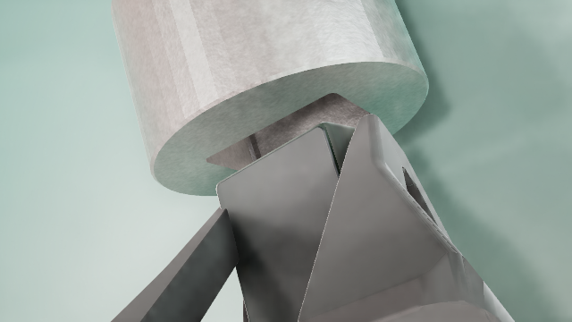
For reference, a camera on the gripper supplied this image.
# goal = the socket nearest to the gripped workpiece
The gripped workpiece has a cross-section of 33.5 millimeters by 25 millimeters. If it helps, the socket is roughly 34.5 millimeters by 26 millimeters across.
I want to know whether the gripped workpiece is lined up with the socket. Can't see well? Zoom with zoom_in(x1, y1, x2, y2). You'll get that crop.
zoom_in(160, 0, 440, 280)
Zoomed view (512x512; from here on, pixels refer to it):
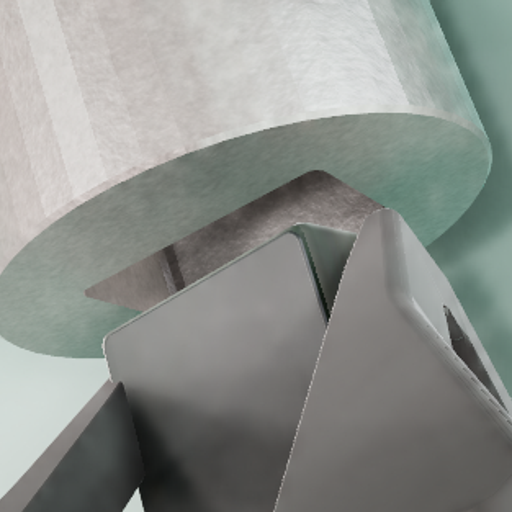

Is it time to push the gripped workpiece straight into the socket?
No. Turn the gripped workpiece 12 deg clockwise, as seen from its rear end. Shift the gripped workpiece 3 mm away from the camera. Then guide it straight in.

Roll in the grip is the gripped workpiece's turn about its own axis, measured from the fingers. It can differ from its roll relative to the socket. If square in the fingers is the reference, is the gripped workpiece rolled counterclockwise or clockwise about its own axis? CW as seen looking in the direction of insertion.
Counterclockwise

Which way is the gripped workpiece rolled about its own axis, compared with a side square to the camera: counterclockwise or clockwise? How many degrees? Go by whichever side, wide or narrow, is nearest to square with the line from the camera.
Counterclockwise, 35 deg

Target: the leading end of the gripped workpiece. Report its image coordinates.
(256, 287)

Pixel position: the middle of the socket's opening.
(243, 254)

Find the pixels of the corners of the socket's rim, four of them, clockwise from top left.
(76, 294), (317, 166), (400, 216), (185, 323)

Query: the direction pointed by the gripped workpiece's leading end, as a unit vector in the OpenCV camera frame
[-0.27, -0.91, 0.32]

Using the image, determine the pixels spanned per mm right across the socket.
7.9

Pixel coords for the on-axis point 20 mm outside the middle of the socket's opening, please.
(293, 400)

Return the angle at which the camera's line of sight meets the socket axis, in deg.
69 deg

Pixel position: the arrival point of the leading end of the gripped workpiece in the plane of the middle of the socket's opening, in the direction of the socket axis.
(242, 246)
